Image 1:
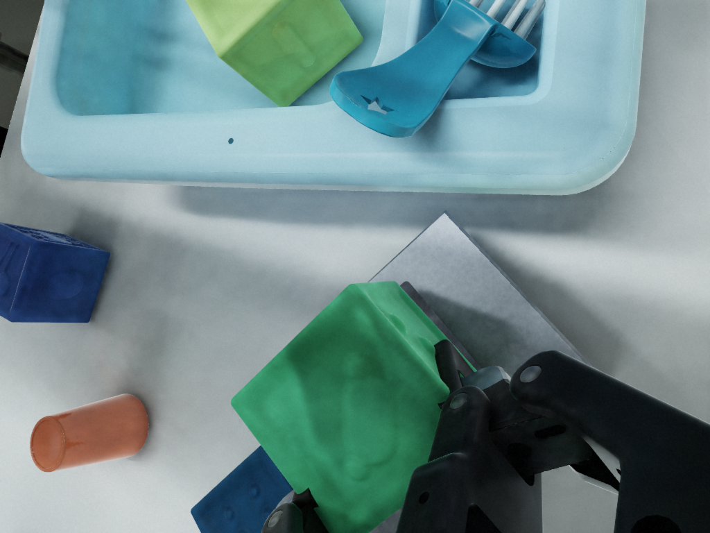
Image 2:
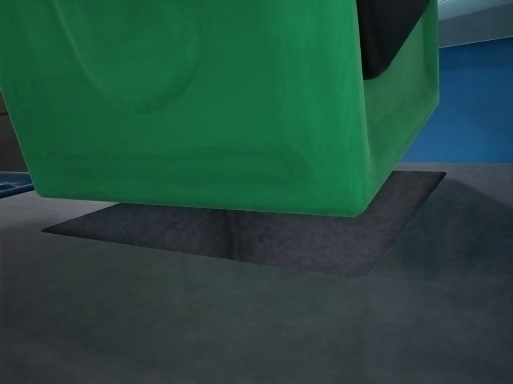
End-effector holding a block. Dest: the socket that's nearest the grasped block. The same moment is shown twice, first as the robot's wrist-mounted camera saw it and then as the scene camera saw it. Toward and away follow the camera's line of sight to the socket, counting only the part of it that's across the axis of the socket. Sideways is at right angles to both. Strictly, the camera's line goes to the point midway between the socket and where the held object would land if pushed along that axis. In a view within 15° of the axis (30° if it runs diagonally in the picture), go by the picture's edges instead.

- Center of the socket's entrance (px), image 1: (398, 374)
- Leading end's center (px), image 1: (390, 377)
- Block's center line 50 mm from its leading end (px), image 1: (349, 416)
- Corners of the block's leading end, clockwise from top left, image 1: (299, 367), (394, 278), (493, 387), (386, 475)
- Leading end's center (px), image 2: (257, 149)
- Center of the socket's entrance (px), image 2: (263, 198)
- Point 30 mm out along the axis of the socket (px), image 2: (248, 26)
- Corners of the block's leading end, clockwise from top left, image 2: (34, 200), (216, 120), (441, 107), (363, 224)
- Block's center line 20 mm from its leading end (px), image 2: (238, 33)
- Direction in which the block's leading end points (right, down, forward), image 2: [0.16, 0.93, 0.34]
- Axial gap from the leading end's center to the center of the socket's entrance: 9.0 mm
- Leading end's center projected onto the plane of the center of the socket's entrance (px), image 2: (261, 197)
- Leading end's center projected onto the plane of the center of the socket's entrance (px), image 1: (397, 374)

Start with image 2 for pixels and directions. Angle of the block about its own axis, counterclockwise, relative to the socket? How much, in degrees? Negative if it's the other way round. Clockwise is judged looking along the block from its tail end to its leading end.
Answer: 1

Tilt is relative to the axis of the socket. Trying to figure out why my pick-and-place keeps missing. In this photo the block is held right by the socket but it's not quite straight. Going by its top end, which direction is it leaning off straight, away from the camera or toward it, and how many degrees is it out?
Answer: Toward the camera, 7°

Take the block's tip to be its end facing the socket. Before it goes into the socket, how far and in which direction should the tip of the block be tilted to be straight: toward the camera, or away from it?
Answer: 7° toward the camera

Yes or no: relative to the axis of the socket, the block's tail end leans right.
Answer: No

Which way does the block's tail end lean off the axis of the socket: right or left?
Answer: Left
